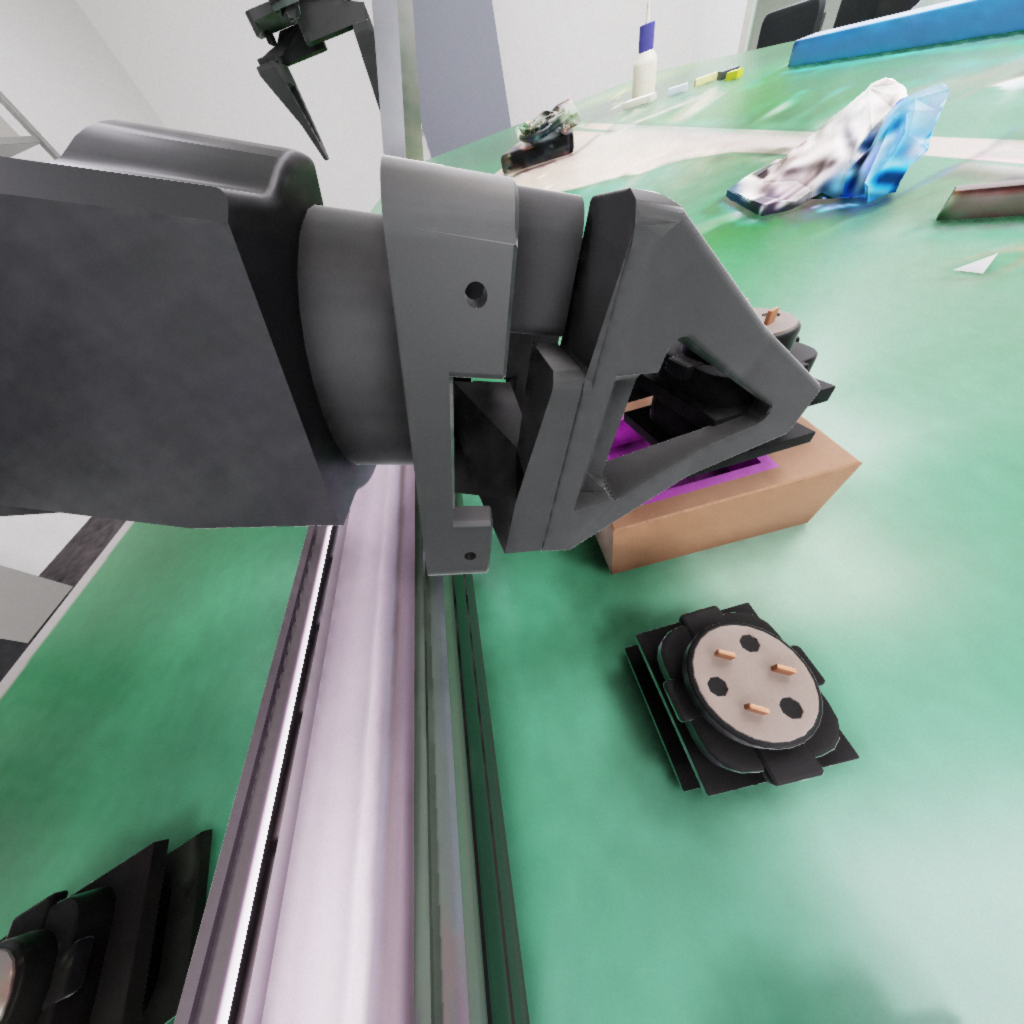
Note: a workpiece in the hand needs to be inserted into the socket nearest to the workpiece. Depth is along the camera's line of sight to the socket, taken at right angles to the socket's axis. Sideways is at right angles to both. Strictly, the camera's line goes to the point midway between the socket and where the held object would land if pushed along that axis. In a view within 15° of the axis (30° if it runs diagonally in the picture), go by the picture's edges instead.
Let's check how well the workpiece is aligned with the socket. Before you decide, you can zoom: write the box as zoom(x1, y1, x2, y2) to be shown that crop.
zoom(560, 230, 970, 640)
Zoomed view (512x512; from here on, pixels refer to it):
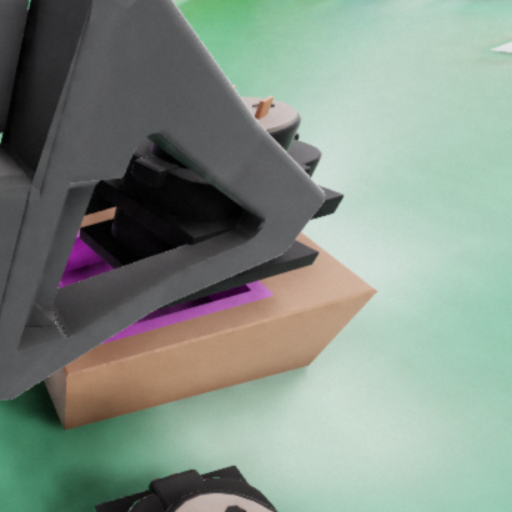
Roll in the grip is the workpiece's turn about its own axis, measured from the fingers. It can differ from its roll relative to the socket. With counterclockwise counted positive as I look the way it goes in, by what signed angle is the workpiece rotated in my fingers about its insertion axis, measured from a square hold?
6°
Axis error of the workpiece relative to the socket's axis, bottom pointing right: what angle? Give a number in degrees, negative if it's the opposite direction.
0
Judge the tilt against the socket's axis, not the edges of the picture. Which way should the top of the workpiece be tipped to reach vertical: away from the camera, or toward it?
toward
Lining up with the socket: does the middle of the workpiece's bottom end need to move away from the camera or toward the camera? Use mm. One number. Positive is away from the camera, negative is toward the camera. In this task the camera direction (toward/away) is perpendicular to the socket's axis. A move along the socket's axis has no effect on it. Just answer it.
0.7
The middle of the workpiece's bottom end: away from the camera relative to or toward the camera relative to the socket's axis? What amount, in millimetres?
Toward, 0.7 mm
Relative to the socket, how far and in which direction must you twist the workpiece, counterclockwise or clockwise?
Twist it 6° clockwise.
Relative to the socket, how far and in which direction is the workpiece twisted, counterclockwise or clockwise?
It's twisted 6° counterclockwise.
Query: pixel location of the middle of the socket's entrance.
(134,266)
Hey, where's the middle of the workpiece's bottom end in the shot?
(182,250)
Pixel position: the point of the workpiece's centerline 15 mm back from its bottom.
(198,200)
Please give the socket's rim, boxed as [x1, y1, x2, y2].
[42, 209, 251, 336]
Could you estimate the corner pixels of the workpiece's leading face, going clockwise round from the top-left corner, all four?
(78,238), (200,204), (313,264), (159,310)
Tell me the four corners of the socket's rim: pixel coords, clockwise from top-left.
(42,248), (170,209), (251,290), (91,336)
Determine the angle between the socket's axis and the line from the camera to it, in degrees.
47°
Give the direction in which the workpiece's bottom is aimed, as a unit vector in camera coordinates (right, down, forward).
[0.15, 0.70, 0.70]
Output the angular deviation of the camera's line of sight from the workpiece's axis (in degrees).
60°
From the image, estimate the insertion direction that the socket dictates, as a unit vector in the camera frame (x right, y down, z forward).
[0.23, 0.58, 0.78]
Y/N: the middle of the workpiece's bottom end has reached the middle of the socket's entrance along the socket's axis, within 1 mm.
No
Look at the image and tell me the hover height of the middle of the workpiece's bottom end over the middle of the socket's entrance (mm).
9.4 mm
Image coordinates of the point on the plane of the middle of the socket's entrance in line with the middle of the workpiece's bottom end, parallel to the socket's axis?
(174,273)
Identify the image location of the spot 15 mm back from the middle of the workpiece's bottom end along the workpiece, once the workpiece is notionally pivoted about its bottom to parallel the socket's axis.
(196,205)
